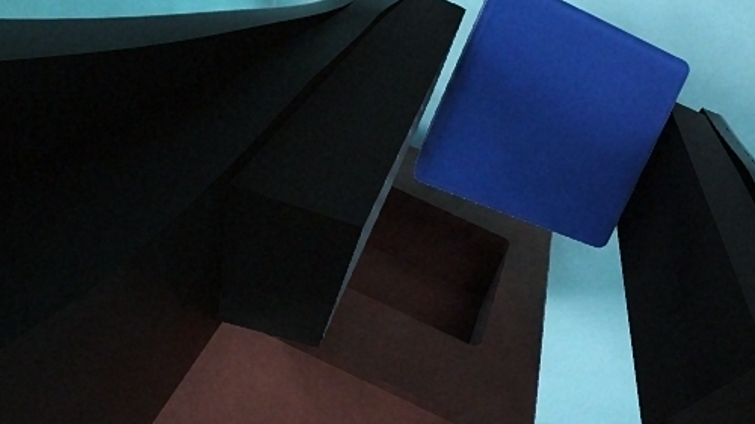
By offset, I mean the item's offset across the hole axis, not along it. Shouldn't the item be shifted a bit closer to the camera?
No
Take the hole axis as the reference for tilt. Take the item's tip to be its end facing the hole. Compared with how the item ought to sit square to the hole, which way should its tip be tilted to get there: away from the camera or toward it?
Away from the camera
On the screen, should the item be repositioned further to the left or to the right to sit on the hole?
It should be repositioned further to the left.
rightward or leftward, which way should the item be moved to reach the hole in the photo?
leftward
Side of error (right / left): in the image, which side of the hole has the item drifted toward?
Right
